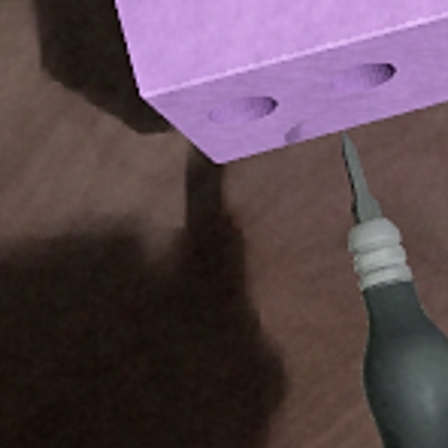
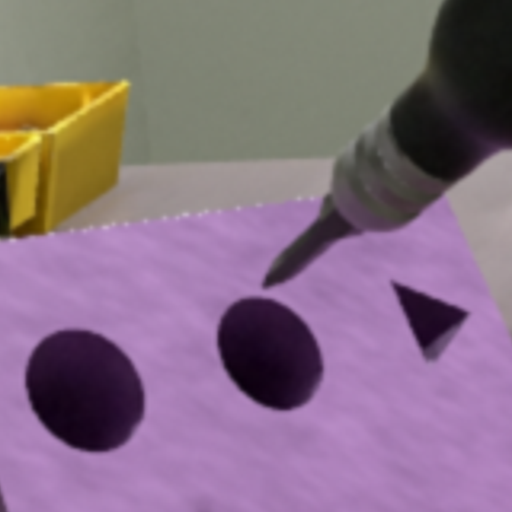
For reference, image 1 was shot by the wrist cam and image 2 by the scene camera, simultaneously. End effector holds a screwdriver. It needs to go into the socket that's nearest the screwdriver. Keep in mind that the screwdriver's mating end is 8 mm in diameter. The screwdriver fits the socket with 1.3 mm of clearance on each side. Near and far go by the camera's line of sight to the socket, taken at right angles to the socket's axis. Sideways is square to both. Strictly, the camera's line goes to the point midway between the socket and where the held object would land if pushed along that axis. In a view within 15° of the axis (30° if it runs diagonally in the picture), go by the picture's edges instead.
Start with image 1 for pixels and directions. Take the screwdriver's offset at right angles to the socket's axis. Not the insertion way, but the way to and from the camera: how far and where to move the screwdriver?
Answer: 2.6 mm farther from the camera

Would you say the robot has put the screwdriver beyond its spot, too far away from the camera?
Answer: No

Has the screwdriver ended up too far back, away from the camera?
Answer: No

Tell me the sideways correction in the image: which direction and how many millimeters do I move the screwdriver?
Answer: Right, 5.1 mm

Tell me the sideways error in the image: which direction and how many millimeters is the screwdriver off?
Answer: Left, 5.1 mm
